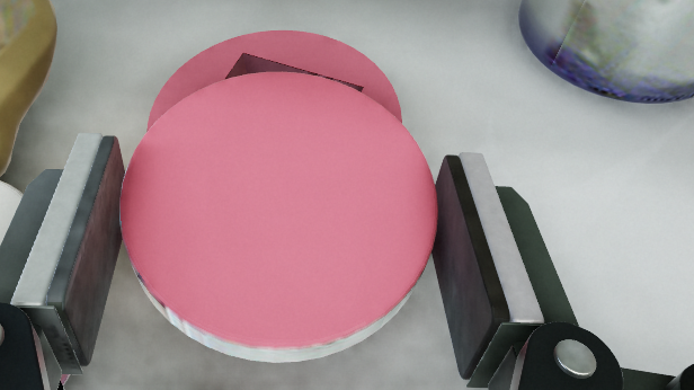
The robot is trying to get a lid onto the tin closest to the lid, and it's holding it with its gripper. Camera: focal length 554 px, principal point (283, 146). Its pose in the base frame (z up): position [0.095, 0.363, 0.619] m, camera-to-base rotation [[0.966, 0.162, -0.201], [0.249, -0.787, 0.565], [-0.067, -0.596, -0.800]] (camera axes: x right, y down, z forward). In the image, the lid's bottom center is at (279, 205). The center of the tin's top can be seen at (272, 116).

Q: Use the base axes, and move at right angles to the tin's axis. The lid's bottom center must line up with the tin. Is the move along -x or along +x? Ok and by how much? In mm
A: 9.6 mm -x
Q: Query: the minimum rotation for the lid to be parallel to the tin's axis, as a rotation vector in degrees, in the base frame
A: [0, -5, 0]
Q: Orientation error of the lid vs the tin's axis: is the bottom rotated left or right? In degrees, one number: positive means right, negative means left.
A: -5
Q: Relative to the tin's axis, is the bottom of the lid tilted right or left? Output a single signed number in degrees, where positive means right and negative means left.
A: -5
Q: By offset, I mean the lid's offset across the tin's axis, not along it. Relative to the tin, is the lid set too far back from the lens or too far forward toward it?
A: Too far forward toward the lens, 30.0 mm.
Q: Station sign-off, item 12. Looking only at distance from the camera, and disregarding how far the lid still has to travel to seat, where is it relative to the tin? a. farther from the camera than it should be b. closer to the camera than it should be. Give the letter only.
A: b
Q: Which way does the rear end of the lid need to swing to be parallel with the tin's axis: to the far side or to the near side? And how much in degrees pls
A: 2° to the far side
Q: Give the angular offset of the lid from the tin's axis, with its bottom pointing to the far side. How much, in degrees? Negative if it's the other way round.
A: 2
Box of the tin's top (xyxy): [146, 29, 402, 230]
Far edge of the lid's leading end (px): (264, 91)
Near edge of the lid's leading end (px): (299, 361)
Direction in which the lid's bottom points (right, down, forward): [-0.02, 0.58, 0.81]
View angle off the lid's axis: 29°
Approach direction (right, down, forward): [0.07, 0.60, 0.80]
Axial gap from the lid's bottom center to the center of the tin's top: 5.5 mm
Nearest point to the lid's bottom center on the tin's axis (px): (271, 101)
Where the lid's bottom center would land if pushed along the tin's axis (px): (280, 218)
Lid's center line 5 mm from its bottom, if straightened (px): (277, 193)
